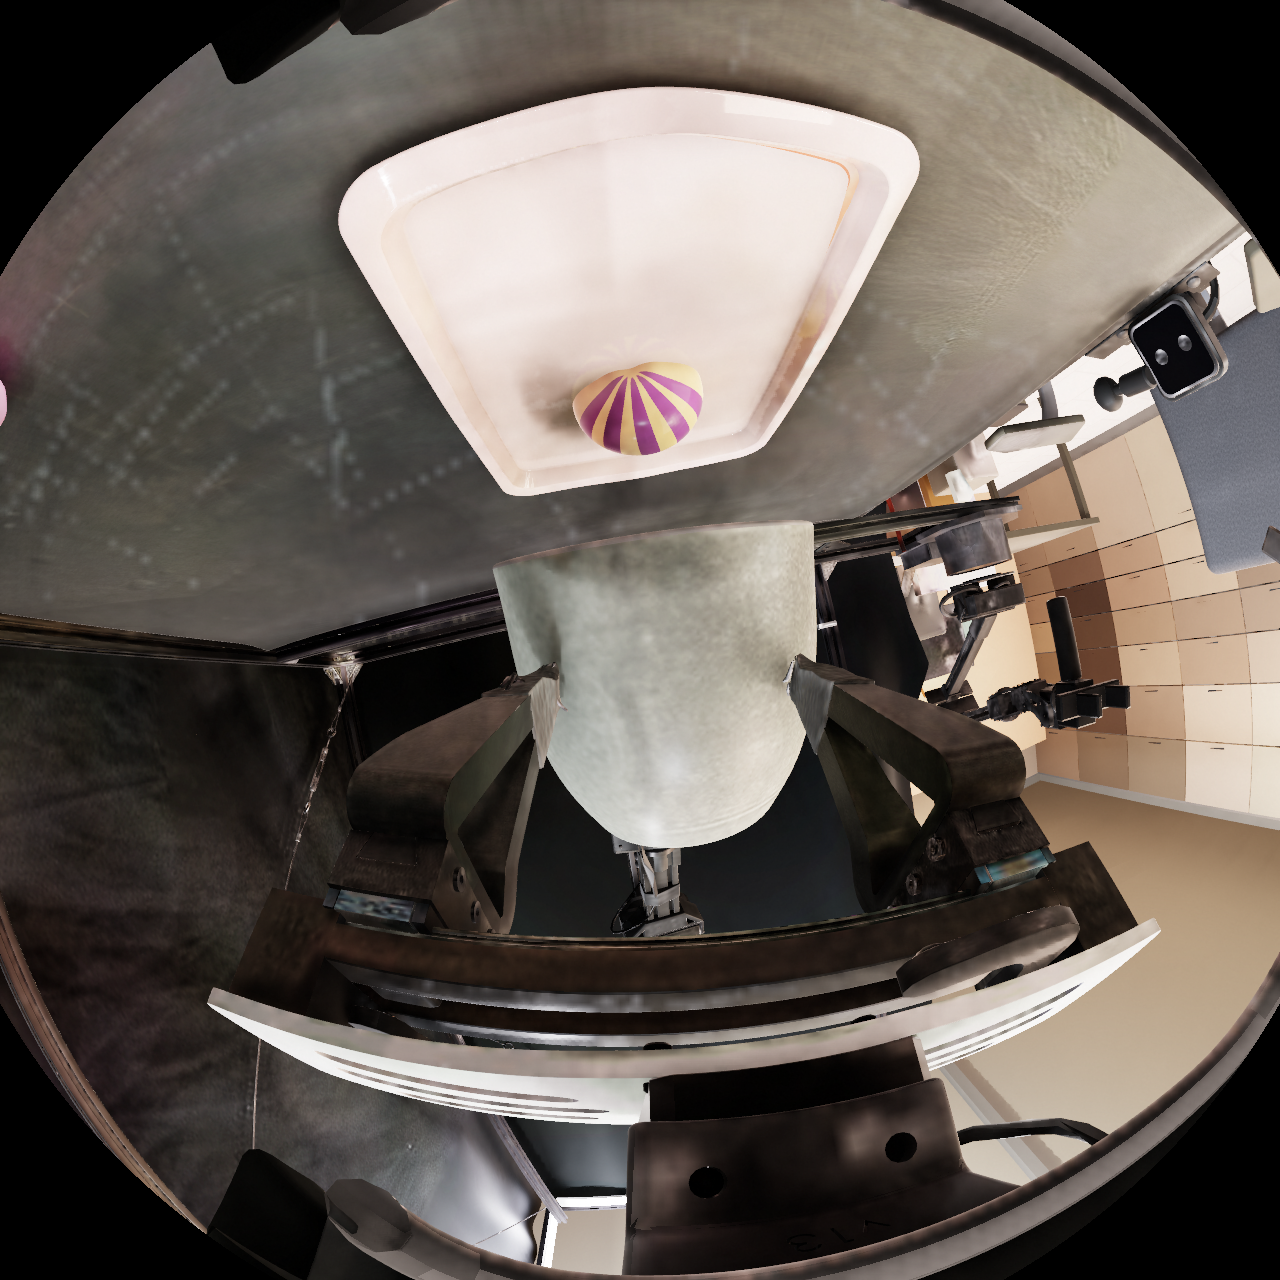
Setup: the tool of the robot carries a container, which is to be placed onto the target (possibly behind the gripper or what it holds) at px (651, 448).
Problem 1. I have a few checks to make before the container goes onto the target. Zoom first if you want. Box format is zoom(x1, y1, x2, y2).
zoom(430, 260, 900, 730)
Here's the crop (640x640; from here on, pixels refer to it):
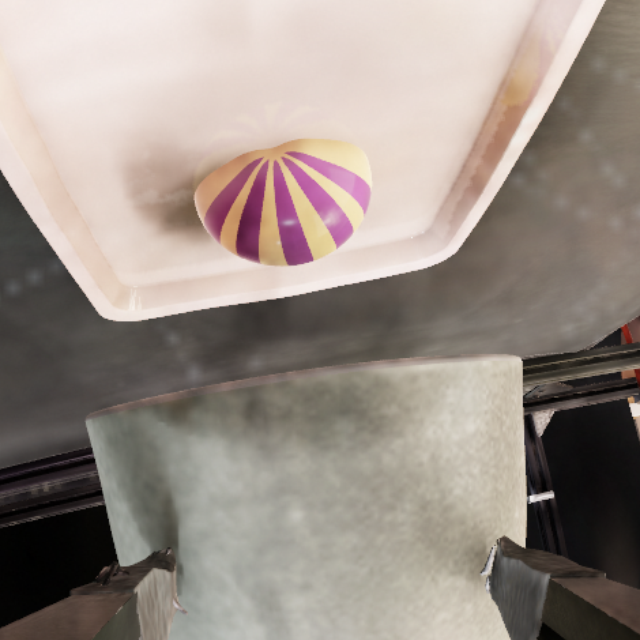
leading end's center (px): (304, 381)
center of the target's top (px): (301, 256)
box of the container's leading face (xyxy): [87, 351, 519, 412]
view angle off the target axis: 65.1 deg
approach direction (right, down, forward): [-0.21, -0.98, 0.07]
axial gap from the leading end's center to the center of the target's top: 40 mm
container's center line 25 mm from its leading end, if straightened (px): (323, 465)
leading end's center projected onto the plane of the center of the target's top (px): (276, 258)
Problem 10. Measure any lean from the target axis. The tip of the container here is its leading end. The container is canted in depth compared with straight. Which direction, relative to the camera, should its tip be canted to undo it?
Away from the camera
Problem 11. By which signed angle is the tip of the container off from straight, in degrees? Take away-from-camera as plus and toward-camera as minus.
-11.8°
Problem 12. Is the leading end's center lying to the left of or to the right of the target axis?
left
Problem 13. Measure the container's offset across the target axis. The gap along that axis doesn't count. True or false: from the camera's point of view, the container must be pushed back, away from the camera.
True
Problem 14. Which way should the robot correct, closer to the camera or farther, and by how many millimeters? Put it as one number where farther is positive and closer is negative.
+3 mm
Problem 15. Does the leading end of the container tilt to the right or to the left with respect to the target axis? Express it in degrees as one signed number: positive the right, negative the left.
5.6
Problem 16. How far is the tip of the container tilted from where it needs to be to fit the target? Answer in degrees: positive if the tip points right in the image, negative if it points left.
+5.6°
